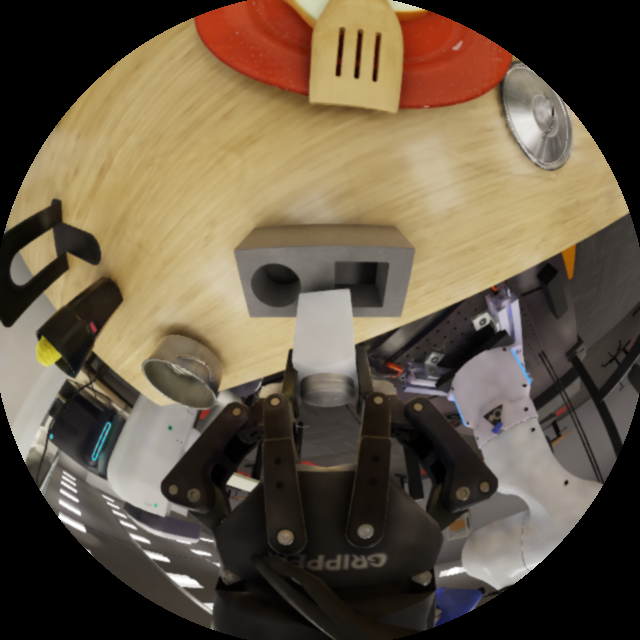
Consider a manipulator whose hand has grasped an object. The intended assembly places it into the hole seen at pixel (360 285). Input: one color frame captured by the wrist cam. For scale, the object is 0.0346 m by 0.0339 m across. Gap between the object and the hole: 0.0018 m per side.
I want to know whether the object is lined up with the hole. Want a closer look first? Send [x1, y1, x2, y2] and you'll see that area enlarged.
[230, 220, 430, 420]
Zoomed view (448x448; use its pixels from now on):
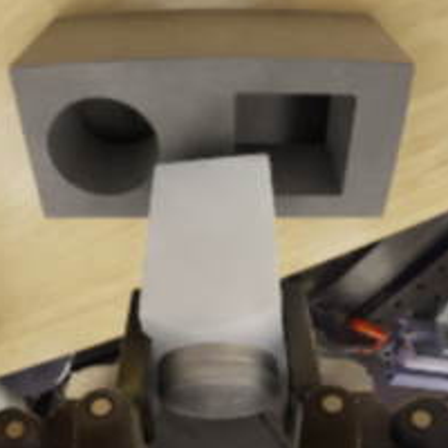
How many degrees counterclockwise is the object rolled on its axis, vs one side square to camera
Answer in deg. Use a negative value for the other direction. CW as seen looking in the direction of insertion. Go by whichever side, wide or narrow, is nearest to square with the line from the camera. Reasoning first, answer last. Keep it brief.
Across its leading end, its midline runs from [166, 202] to [272, 191]
Square to the camera, that would run from [165, 196] to [272, 196]
So it's rolled about 8° counterclockwise
=> 8
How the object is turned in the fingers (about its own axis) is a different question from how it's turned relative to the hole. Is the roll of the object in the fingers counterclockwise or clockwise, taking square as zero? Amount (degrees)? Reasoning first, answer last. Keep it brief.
Across its leading end, its midline runs from [166, 202] to [272, 191]
Square in the fingers, that would run from [165, 197] to [272, 196]
So it's rolled about 7° counterclockwise
=> Counterclockwise, 7 degrees
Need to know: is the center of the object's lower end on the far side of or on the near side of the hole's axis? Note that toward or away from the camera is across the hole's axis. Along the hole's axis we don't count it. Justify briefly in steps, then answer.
Leading end at [218, 196], hole at [292, 147]
Gap along the axis ≈ 9.4 mm
Pushed straight in, it lands at [218, 179]
Its miss has a component of 24.8 px to the far side
Scale that way ≈ 2.58 px/mm
Offset = 24.8 / 2.58 = 9.6 mm
=> Far side
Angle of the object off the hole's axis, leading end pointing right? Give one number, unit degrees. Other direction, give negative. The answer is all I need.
1
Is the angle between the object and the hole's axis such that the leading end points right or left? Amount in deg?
Right, 1 degree
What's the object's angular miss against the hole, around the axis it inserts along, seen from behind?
8 degrees counterclockwise
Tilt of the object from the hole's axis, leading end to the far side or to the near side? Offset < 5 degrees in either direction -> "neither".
Near side
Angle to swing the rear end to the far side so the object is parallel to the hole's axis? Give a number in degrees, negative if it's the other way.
-11
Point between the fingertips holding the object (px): [218, 311]
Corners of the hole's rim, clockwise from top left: [234, 92], [357, 95], [341, 196], [233, 195]
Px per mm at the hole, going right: 3.1
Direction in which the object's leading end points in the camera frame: [0.02, -0.78, 0.63]
